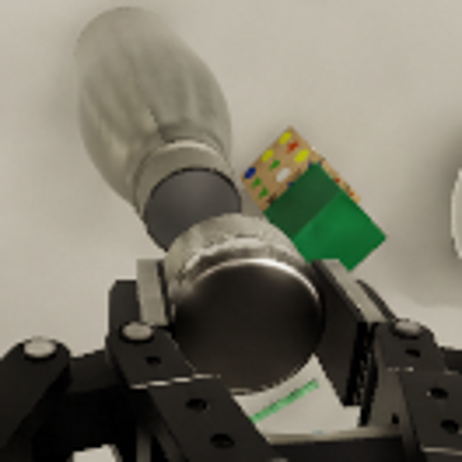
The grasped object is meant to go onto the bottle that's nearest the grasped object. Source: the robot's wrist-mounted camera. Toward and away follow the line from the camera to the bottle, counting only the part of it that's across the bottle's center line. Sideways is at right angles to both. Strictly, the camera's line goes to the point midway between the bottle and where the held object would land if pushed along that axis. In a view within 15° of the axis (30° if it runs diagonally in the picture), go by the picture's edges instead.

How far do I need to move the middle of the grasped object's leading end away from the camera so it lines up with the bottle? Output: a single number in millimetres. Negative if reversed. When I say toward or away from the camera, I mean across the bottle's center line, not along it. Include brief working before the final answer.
Leading end at [229, 284], bottle at [193, 213]
Gap along the axis ≈ 41.4 mm
Pushed straight on, it lands at [199, 216]
Its miss has a component of 5.2 px further from the camera
Scale that way ≈ 2.79 px/mm
Offset = 5.2 / 2.79 = 1.9 mm
Answer: -1.9
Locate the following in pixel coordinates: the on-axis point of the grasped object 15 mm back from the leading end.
[240, 308]
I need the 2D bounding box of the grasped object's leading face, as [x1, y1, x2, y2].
[155, 213, 300, 348]
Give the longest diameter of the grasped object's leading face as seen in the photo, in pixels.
147
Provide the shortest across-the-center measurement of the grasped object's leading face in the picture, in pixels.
132
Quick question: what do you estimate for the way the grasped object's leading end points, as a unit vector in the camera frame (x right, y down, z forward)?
[-0.06, -0.37, 0.93]
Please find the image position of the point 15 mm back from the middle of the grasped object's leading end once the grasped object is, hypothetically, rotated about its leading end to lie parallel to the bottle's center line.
[243, 316]
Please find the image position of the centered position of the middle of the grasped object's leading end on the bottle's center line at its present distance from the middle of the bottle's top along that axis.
[222, 280]
